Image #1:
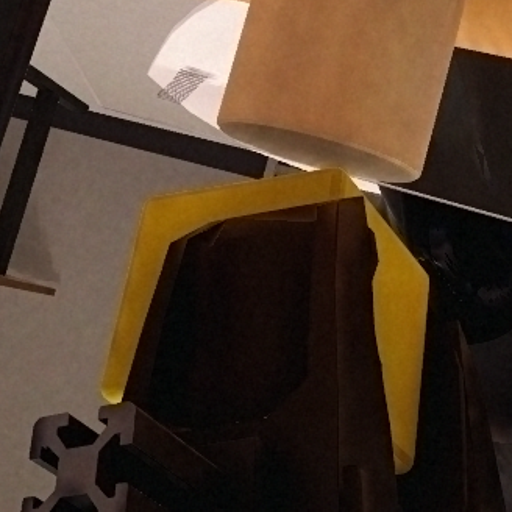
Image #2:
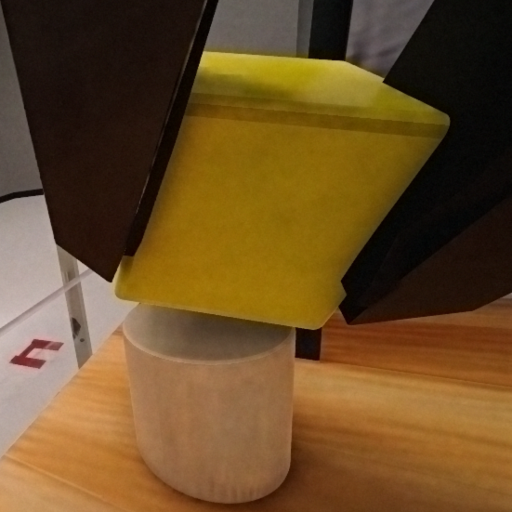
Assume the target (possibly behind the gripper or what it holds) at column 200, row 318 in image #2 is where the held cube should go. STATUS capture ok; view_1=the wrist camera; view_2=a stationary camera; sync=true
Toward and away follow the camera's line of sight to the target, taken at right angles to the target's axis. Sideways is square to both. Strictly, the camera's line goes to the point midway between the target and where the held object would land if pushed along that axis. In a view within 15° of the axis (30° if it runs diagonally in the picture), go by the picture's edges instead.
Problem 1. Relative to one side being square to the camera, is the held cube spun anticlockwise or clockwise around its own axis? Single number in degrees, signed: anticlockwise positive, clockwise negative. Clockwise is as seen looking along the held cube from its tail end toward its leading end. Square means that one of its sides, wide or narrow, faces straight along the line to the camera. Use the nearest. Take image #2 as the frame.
+19.3
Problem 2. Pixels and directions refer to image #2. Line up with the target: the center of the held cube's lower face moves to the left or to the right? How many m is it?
0.0002 m left
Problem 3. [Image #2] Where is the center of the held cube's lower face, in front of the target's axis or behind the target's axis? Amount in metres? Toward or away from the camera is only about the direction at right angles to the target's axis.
0.0005 m behind
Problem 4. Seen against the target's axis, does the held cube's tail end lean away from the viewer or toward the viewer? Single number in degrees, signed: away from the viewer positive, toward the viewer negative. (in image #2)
-16.6
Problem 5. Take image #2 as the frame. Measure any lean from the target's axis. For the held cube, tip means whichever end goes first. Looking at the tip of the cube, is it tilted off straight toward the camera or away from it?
Away
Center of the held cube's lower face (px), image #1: (289, 234)
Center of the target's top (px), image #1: (315, 154)
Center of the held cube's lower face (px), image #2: (198, 258)
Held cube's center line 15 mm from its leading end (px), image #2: (231, 178)
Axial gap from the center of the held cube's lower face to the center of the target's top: 0.0116 m
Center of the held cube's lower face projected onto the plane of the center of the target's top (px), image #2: (202, 316)
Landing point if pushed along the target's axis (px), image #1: (311, 153)
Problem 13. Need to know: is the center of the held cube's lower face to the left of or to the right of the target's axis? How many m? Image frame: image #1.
0.0006 m left
